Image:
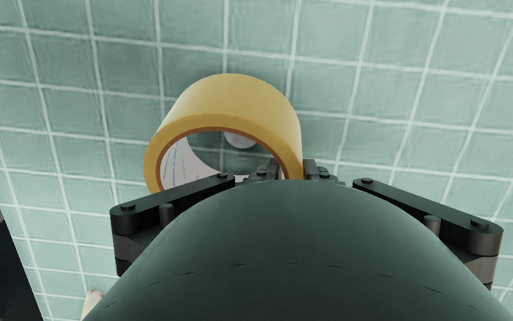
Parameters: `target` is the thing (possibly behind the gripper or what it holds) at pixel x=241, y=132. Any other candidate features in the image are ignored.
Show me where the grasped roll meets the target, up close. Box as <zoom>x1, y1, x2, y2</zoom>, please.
<zoom>130, 30, 330, 230</zoom>
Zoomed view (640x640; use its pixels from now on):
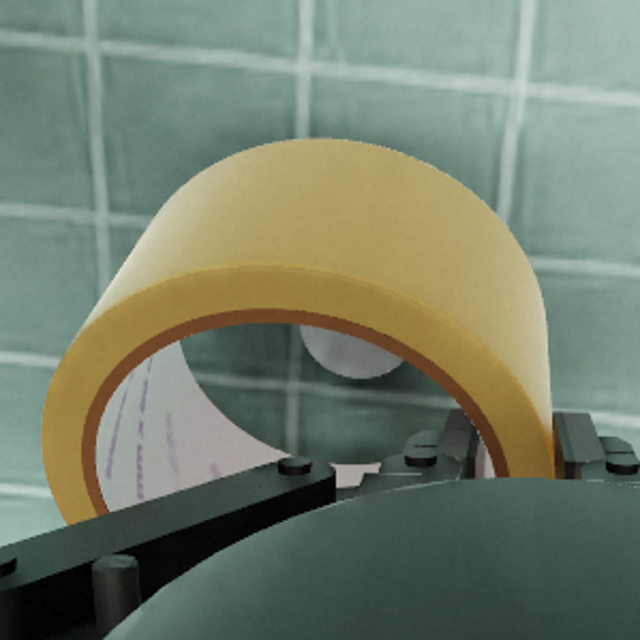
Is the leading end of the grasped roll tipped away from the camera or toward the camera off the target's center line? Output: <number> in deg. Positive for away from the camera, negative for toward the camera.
-11
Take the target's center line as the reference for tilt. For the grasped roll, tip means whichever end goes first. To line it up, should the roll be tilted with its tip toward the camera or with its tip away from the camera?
Tilt it 11° with its tip away from the camera.
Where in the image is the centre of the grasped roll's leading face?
(336, 338)
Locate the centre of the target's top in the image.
(357, 327)
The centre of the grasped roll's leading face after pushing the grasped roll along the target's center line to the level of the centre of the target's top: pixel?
(342, 320)
